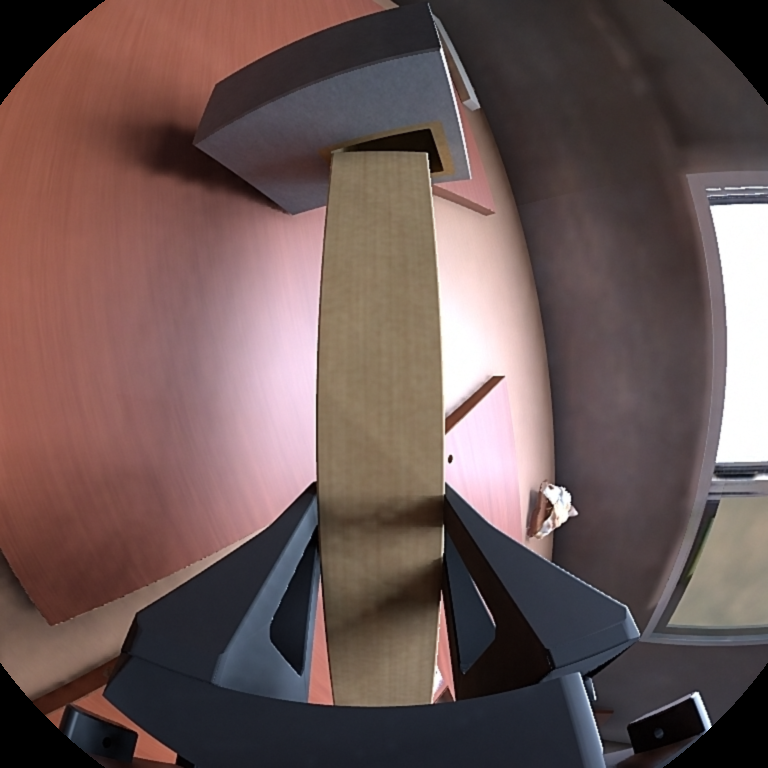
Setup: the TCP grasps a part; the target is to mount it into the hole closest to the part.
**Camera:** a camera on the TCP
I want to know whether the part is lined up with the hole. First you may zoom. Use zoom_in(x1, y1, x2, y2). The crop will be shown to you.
zoom_in(160, 110, 620, 570)
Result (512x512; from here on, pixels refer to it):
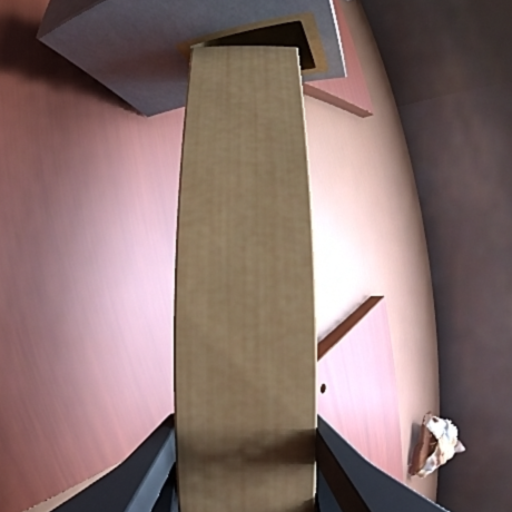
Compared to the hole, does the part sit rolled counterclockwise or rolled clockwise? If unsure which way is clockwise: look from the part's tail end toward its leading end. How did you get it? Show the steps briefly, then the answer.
Across its leading end, its midline runs from x=195, y=70 to x=293, y=70
Matched to the hole, that would run from x=199, y=80 to x=292, y=58
So it's rolled about 20° clockwise
Answer: clockwise
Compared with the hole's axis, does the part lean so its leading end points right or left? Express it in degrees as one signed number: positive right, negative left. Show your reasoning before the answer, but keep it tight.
Leading end at x=244, y=68
50 mm back along its center line: x=244, y=177
If it were straight, that would be at x=246, y=183
The difference has a component of 1.7 px left
At about 2.97 px/mm, that's 1.7 / 2.97 = 0.6 mm
Its tail end leans asin(0.6 / 50) = 1° that way, so its leading end points right
Answer: 1
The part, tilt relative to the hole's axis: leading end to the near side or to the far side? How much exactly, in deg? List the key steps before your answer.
Leading end at x=244, y=68
50 mm back along its center line: x=244, y=177
If it were straight, that would be at x=246, y=183
The difference has a component of 5.2 px to the near side
At about 1.02 px/mm, that's 5.2 / 1.02 = 5.1 mm
Its tail end leans asin(5.1 / 50) = 6° that way, so its leading end points to the far side
Answer: 6 deg to the far side
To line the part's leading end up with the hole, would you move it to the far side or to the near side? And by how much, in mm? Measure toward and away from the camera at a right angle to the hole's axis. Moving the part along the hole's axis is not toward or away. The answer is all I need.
4.3 mm to the near side
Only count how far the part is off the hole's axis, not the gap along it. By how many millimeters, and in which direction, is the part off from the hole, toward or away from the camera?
4.3 mm away from the camera
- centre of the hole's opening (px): x=255, y=55
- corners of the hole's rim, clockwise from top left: x=189, y=46, x=300, y=20, x=316, y=68, x=220, y=85
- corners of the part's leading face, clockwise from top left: x=191, y=46, x=297, y=46, x=290, y=90, x=198, y=91
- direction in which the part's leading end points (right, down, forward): [-0.01, -0.99, 0.12]
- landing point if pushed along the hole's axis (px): x=244, y=62
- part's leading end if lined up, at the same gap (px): x=256, y=62
